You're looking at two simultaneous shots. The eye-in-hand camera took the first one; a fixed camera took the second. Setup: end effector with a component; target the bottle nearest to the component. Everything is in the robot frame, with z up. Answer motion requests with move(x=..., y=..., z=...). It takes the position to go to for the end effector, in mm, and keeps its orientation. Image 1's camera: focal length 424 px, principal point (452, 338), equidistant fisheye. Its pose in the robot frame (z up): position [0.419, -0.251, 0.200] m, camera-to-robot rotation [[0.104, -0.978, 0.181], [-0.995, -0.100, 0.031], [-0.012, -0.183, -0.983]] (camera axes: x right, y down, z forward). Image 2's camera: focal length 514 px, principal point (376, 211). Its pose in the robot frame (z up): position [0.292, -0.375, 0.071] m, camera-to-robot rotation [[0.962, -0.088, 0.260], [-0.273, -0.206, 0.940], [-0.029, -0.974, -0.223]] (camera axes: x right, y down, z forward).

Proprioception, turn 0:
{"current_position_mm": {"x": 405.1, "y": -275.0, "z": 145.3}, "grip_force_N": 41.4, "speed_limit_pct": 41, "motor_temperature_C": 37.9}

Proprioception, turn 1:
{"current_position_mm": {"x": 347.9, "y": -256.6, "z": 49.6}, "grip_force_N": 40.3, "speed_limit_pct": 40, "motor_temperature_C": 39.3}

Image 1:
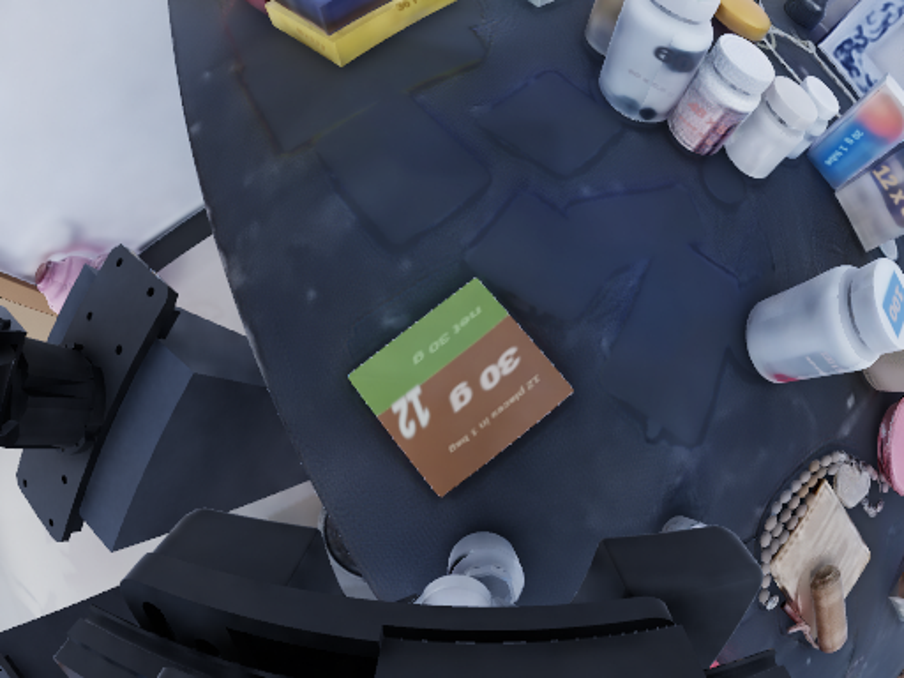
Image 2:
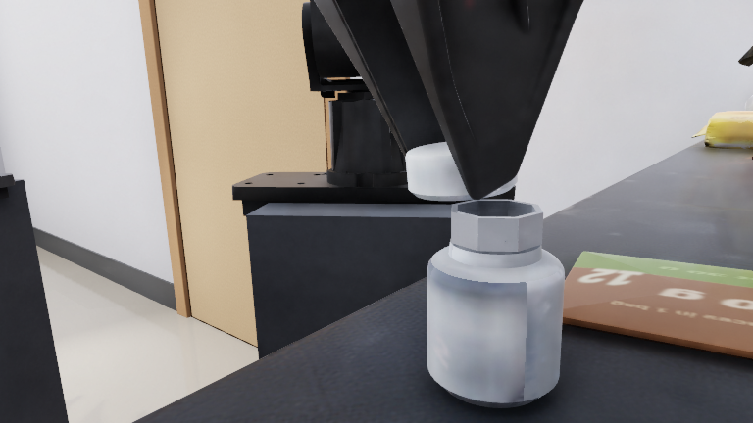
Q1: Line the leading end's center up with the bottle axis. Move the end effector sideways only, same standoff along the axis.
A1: move(x=351.0, y=-268.2, z=49.6)
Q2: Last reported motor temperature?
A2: 39.3 C
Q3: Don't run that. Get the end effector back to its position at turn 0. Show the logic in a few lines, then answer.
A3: Now at {"x": 347.9, "y": -256.6, "z": 49.6}
Move by {"x": 57.2, "y": -18.4, "z": 95.7}
x: 347.9 + 57.2 = 405.1
y: -256.6 - 18.4 = -275.0
z: 49.6 + 95.7 = 145.3
So: move(x=405.1, y=-275.0, z=145.3)
